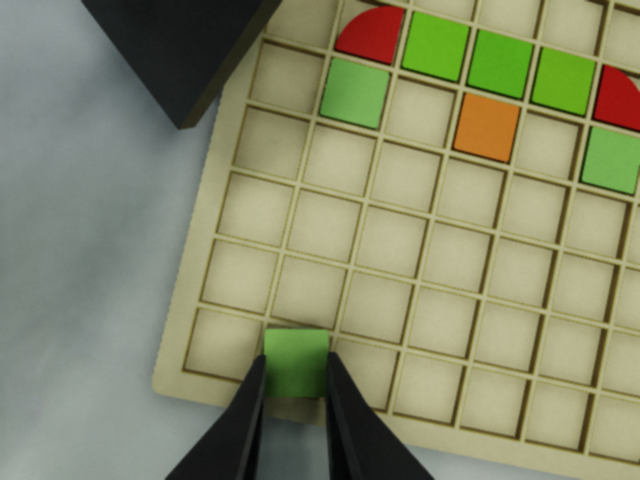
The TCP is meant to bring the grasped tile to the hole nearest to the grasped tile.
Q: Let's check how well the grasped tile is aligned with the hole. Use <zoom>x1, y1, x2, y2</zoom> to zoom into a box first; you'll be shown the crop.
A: <zoom>220, 260, 390, 430</zoom>
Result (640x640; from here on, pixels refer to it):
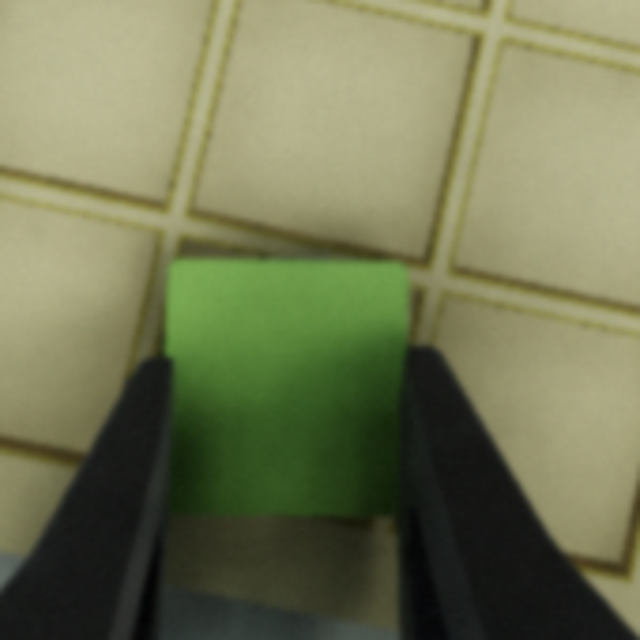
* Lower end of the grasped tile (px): (287, 381)
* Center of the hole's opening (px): (276, 381)
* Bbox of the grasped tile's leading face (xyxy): [161, 256, 408, 509]
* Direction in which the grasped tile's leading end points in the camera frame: [-0.02, 0.19, 0.98]
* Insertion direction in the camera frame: [-0.07, 0.02, 1.00]
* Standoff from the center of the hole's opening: 6.1 mm
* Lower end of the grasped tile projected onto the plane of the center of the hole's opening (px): (286, 364)
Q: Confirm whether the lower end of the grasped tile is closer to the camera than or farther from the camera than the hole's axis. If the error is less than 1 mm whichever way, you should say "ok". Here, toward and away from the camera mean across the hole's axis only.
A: Closer
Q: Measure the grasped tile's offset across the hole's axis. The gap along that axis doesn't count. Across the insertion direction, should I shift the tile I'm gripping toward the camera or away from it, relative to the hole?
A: I should shift it away from the camera.
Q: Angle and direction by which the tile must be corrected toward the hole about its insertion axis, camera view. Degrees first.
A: 11.8° clockwise
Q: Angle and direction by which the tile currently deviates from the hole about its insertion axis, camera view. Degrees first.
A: 11.8° counterclockwise
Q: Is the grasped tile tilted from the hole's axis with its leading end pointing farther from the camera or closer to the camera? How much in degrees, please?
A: Farther, 9.7 degrees
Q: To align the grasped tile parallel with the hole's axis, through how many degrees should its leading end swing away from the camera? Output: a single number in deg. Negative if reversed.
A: -9.7
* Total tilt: 10.1 degrees
